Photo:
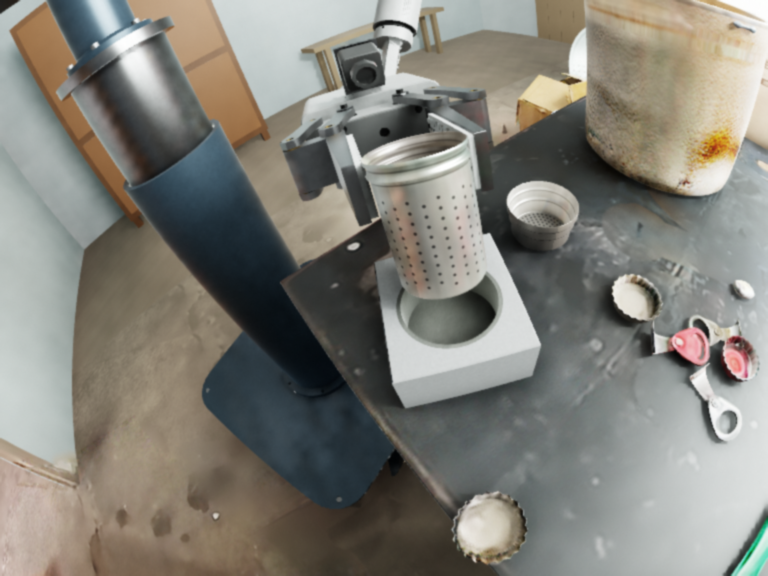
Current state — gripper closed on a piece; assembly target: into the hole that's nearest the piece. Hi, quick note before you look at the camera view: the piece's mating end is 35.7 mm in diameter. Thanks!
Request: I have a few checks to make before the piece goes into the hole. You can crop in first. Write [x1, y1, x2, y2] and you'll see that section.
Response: [260, 100, 540, 380]
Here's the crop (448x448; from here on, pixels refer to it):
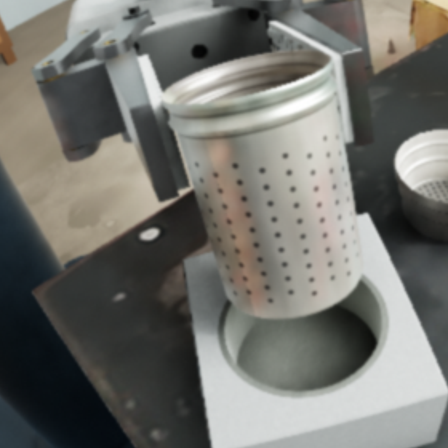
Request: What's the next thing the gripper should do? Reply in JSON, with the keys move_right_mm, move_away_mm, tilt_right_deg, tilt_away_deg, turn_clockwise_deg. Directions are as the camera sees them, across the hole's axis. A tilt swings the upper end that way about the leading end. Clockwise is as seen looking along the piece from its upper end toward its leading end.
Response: {"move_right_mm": 0.4, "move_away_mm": -7.7, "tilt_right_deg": 3, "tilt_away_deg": -16, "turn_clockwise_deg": 0}
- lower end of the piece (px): (294, 278)
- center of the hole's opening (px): (302, 321)
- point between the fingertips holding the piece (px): (257, 121)
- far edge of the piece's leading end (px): (290, 244)
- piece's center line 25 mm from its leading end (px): (274, 191)
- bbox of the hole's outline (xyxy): [224, 262, 382, 391]
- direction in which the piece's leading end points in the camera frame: [0.27, 0.79, 0.54]
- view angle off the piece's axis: 57°
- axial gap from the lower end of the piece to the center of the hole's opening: 8.3 mm
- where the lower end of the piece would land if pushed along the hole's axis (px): (297, 298)
